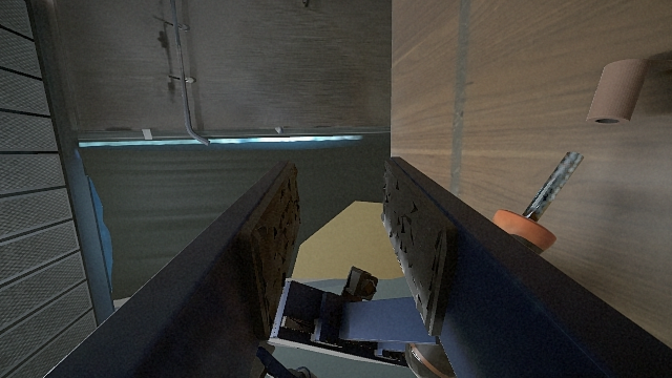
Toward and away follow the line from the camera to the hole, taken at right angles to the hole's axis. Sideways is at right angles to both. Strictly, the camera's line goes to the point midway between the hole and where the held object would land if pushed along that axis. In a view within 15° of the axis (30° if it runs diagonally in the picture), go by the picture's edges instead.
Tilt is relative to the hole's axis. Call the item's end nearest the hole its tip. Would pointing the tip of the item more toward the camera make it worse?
No

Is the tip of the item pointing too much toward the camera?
No

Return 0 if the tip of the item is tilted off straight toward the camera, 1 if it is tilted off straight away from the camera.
1

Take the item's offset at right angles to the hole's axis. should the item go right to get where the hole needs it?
yes

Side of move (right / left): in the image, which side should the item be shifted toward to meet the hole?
Right

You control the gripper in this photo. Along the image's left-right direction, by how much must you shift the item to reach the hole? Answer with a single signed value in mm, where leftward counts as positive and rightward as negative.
-7.9 mm

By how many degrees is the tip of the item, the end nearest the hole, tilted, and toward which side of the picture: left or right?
13° to the right
